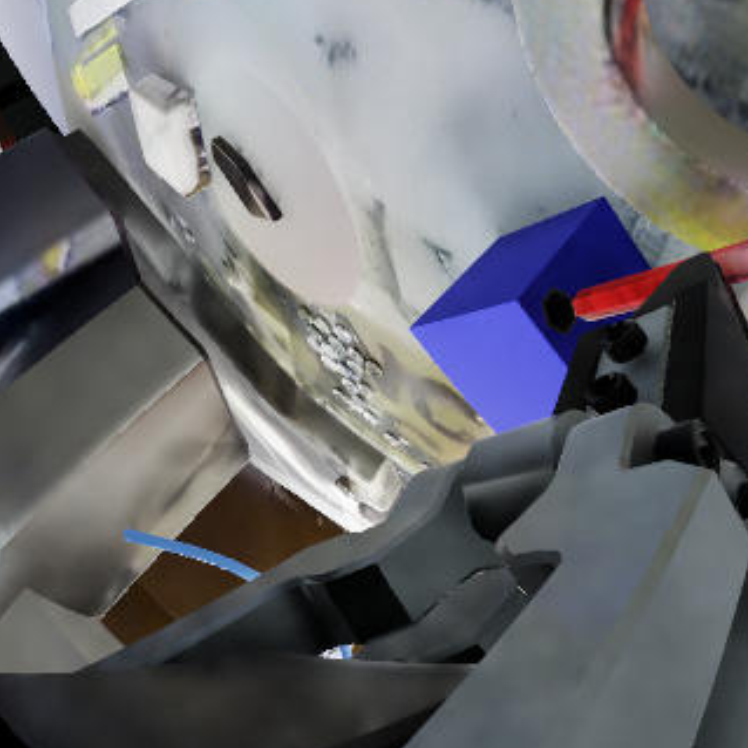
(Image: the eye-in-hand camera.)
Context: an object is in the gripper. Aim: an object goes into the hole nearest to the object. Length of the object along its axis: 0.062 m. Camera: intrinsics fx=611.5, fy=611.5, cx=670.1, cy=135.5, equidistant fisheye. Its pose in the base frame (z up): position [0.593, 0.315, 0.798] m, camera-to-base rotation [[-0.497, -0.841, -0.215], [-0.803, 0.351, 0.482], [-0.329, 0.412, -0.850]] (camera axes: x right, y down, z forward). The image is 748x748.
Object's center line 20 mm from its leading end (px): (654, 286)
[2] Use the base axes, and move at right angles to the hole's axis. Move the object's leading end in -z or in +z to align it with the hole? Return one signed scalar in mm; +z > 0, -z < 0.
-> 2.0
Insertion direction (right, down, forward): [-0.80, 0.35, 0.48]
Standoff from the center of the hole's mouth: 4.5 mm
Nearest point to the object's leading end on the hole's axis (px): (574, 307)
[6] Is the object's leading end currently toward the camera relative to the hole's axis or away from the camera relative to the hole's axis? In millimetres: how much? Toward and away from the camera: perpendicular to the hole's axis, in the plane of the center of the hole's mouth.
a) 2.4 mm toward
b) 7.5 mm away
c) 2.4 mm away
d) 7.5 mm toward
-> c
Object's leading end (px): (581, 306)
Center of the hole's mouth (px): (559, 311)
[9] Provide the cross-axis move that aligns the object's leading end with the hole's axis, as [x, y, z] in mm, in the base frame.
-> [1.3, 0.0, 2.0]
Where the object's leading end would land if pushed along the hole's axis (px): (567, 310)
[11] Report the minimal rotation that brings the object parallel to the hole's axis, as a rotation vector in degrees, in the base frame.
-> [0, 0, 0]
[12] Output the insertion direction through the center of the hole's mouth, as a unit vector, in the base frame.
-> [0.00, 1.00, 0.00]
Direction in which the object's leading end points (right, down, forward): [-0.80, 0.35, 0.48]
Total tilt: 0 degrees
